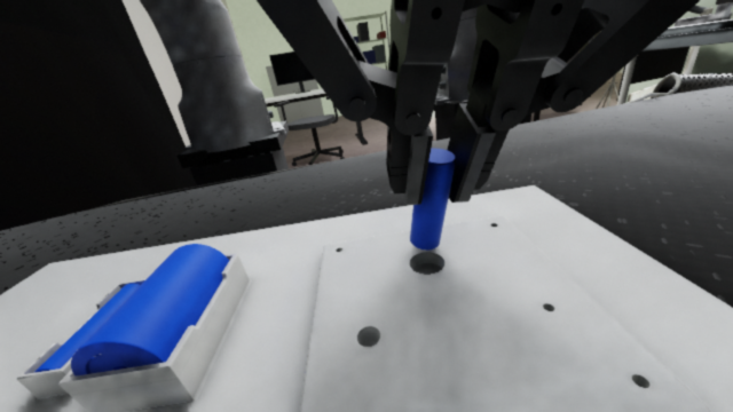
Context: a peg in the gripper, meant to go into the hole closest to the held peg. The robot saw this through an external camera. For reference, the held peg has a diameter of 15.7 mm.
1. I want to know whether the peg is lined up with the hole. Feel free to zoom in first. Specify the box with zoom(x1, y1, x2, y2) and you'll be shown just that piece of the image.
zoom(330, 140, 510, 320)
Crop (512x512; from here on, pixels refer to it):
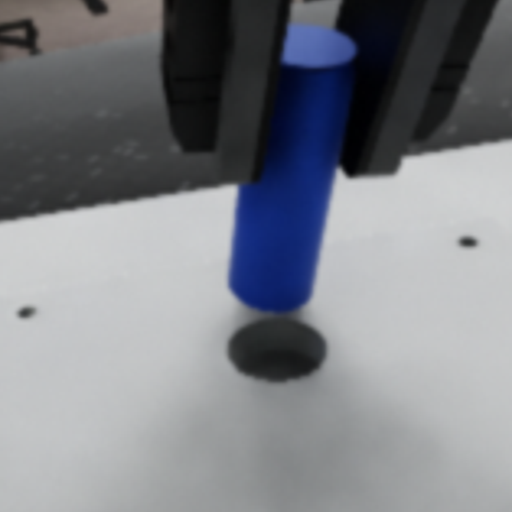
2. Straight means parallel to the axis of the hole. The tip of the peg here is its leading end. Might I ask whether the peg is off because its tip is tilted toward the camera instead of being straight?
No
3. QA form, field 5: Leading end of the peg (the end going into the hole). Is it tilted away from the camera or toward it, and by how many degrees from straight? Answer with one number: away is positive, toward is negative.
8°
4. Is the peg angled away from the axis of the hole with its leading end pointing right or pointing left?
left
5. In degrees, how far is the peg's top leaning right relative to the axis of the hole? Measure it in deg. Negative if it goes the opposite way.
9
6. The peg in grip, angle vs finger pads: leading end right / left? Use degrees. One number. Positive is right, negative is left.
-1
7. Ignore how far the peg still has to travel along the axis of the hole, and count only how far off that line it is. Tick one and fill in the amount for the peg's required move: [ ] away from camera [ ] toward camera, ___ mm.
Toward camera, 11.4 mm
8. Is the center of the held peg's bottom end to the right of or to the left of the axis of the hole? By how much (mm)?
left, 0.3 mm
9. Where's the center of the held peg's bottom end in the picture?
[269, 285]
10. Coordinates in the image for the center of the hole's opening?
[276, 347]
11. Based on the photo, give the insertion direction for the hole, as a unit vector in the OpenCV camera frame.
[0.15, 0.89, 0.44]
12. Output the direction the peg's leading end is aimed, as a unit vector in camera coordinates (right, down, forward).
[0.01, 0.81, 0.58]
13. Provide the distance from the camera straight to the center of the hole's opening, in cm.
14.7 cm
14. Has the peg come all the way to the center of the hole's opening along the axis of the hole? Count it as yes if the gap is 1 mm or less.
no
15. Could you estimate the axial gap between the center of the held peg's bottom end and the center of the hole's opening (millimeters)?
5.7 mm
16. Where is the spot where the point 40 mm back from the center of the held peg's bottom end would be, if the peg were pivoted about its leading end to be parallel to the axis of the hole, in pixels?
[255, 83]
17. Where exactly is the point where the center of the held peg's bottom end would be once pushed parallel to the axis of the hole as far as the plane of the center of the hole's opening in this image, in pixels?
[271, 309]
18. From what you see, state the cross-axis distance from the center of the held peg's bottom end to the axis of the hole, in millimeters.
11.4 mm
